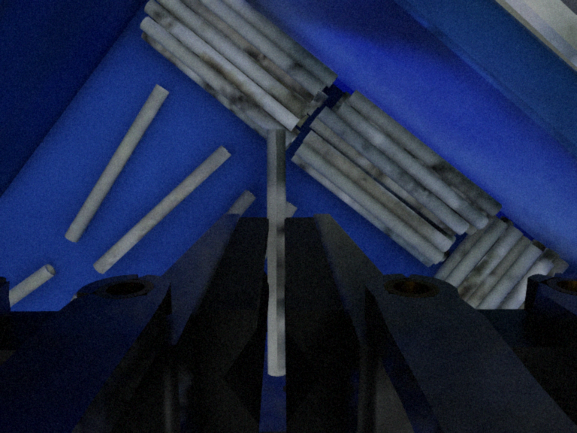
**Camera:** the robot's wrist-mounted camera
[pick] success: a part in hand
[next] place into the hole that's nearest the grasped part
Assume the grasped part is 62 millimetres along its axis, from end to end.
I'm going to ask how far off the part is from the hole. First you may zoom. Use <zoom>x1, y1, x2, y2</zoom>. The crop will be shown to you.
<zoom>170, 233, 370, 433</zoom>
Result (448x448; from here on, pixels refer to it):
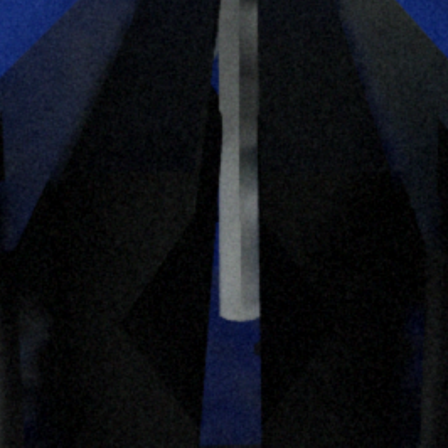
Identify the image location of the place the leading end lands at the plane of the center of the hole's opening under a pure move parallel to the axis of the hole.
(242, 366)
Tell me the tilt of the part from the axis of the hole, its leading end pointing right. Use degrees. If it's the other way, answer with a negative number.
-1
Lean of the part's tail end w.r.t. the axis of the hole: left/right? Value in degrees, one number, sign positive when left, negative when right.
-1
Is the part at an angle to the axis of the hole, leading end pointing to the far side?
no
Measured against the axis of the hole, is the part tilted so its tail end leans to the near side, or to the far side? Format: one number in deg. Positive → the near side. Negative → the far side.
-4
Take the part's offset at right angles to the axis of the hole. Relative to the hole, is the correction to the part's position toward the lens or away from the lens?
Away from the lens
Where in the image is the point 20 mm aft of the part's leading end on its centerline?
(239, 139)
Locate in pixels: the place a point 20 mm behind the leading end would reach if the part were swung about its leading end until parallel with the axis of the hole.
(234, 142)
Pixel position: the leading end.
(240, 313)
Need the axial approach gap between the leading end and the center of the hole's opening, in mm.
6
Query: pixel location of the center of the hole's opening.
(283, 347)
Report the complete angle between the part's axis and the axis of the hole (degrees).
4
